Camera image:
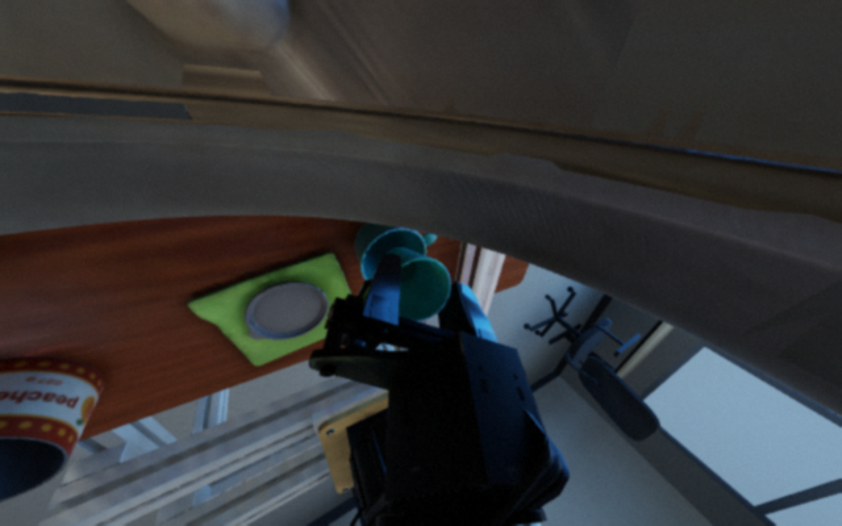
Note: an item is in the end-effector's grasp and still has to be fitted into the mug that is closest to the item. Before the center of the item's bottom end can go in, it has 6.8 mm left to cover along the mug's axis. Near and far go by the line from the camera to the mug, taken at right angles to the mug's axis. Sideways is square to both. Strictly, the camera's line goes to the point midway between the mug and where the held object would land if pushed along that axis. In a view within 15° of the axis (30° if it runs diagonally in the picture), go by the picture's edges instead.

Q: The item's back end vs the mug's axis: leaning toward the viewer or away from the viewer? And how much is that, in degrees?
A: 20 degrees toward
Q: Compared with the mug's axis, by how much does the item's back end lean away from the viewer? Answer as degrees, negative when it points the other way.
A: -20
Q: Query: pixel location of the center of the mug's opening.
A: [395, 260]
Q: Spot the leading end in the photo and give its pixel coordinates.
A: [399, 265]
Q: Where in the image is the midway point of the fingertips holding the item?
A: [420, 277]
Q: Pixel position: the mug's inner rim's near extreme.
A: [378, 238]
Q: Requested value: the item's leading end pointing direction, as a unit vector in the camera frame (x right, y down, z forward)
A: [-0.32, -0.28, 0.90]
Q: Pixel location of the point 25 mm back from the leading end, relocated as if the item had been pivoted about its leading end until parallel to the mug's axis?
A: [413, 283]
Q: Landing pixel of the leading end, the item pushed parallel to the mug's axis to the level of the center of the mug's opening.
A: [395, 260]
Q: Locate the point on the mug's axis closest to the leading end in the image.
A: [399, 265]
